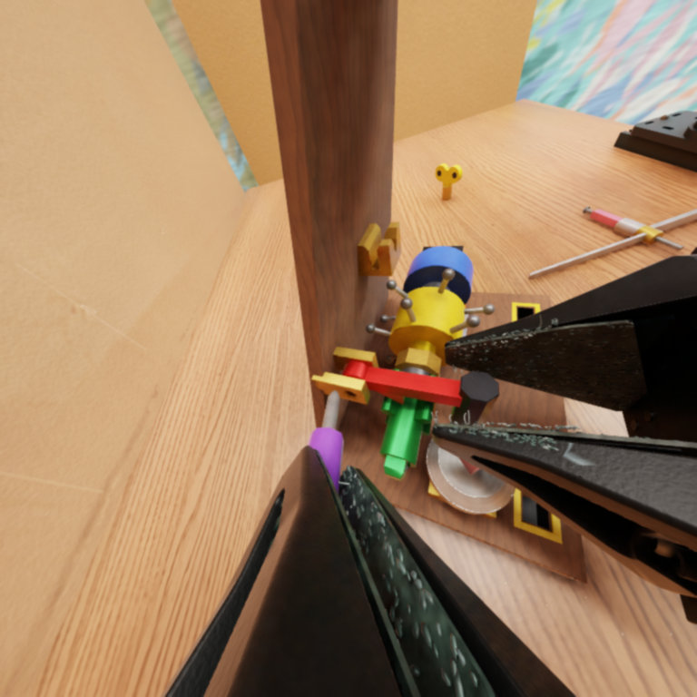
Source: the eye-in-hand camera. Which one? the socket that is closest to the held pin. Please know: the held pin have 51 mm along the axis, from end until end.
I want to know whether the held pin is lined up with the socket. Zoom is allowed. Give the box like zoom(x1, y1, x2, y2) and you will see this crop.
zoom(300, 340, 400, 440)
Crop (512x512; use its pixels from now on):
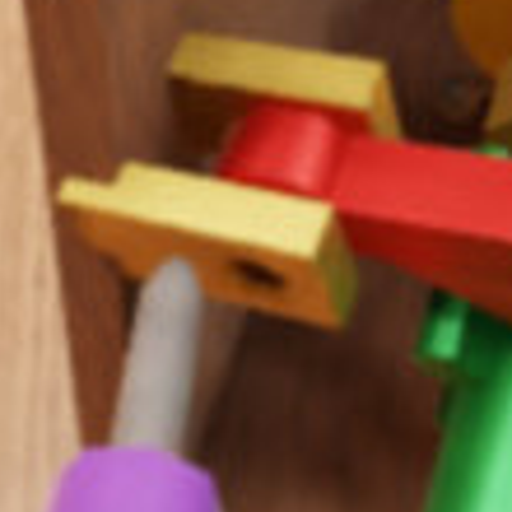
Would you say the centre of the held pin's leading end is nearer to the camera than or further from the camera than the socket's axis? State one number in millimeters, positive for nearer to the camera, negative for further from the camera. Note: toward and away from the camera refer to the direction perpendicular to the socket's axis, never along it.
+2.7
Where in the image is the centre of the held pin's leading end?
(178, 266)
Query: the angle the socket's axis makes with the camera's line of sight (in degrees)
70 degrees
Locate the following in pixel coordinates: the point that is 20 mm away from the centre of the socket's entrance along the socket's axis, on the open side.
(180, 476)
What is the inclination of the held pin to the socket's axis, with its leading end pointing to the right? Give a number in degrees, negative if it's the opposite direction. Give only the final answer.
-10
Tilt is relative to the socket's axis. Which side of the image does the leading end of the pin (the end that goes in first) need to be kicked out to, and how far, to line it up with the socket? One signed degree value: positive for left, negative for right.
-10°
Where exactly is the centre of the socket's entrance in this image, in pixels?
(254, 278)
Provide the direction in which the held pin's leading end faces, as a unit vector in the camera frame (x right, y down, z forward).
[0.08, -0.58, 0.81]
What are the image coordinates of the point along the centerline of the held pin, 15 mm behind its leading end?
(155, 393)
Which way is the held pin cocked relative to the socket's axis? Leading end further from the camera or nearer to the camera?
further
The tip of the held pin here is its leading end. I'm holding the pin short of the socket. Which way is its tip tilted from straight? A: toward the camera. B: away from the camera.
B
